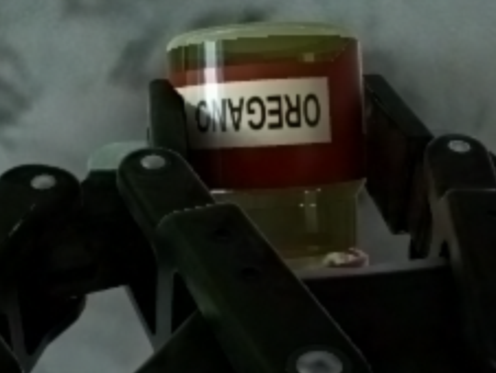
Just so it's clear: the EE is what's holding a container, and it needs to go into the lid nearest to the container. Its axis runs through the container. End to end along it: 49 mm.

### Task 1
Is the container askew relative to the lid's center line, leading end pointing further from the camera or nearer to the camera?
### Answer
Further

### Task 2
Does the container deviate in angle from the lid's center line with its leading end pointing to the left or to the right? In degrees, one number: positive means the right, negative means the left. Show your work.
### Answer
Leading end at [270, 245]
30 mm back along its center line: [265, 115]
If it were straight, that would be at [266, 115]
The difference has a component of 1.2 px to the left
At about 4.37 px/mm, that's 1.2 / 4.37 = 0.3 mm
Its rear end leans asin(0.3 / 30) = 1° that way, so its leading end points to the right
So: 1

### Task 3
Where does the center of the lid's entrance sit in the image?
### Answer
[270, 258]

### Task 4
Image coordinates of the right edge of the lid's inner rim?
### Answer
[360, 253]

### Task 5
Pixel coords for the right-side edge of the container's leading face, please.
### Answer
[358, 240]

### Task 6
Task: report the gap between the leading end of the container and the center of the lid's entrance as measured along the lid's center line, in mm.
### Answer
2.5

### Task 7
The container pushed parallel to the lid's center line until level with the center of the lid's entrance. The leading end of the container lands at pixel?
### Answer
[270, 256]
